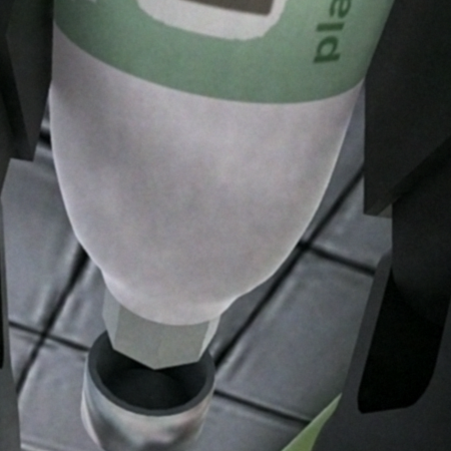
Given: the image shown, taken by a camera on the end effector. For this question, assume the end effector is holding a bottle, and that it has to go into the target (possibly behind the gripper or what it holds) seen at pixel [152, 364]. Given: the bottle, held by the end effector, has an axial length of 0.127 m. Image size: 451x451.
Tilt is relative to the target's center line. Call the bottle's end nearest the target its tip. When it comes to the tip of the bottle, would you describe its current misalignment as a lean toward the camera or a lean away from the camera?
Away
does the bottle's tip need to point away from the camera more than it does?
no
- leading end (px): [159, 324]
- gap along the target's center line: 12.7 mm
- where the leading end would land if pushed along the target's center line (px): [150, 372]
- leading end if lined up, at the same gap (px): [161, 316]
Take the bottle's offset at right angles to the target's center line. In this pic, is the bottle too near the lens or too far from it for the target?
Too near
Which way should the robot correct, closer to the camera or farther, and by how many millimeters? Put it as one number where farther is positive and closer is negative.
+2.0 mm
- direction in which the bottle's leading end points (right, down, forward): [-0.17, 0.74, 0.65]
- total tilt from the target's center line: 4 degrees
